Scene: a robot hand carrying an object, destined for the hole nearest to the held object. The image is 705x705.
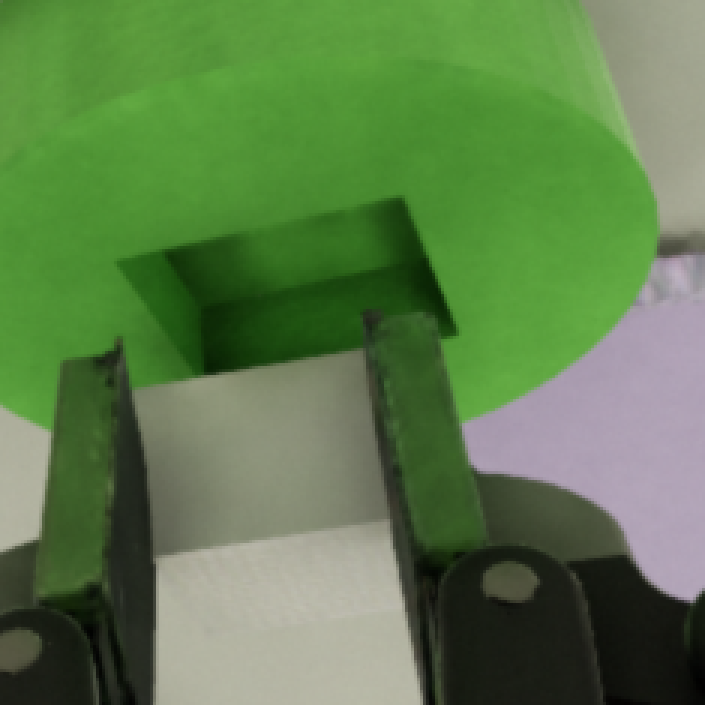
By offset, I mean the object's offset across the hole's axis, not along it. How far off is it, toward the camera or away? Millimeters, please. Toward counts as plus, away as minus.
-13.9 mm
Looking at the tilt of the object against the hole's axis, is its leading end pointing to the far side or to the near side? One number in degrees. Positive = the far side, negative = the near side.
-1
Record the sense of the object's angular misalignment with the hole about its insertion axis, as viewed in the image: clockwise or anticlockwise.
clockwise
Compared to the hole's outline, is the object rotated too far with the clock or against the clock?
with
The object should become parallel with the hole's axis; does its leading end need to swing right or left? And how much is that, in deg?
0 degrees
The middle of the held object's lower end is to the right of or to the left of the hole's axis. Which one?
Left
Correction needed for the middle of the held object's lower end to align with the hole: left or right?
Right
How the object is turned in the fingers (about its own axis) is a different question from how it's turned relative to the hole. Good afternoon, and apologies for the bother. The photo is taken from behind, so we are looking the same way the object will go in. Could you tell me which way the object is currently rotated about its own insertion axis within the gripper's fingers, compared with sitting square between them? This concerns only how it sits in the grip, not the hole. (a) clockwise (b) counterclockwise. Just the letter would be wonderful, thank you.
b
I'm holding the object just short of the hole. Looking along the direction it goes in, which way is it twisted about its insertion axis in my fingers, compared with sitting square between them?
Counterclockwise
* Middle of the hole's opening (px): (295, 300)
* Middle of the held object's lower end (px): (275, 417)
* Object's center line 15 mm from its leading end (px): (289, 537)
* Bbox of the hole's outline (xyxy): [115, 193, 458, 390]
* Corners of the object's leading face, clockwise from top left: (132, 389), (378, 345), (405, 443), (186, 480)
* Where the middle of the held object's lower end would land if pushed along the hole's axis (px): (269, 360)
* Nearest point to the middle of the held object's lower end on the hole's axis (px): (303, 358)
